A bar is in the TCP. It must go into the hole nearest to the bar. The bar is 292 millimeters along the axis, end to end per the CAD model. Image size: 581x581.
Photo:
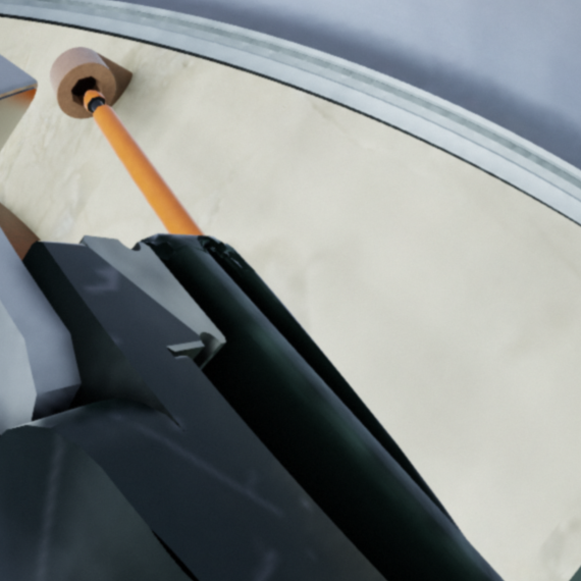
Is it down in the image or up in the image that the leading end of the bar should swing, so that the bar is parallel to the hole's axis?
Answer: down

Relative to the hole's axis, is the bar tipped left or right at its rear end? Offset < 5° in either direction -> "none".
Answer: none

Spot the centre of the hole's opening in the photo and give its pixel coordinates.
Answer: [86, 91]

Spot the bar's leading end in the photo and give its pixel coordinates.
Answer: [88, 93]

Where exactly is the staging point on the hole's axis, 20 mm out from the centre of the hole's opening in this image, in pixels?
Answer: [93, 103]

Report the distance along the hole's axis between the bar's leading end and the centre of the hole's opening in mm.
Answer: 3.9 mm

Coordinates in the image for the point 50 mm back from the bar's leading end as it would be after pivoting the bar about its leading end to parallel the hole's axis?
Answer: [108, 127]

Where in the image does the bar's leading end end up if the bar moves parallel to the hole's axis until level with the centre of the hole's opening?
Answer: [87, 91]

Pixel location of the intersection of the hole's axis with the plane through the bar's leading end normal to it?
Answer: [87, 93]
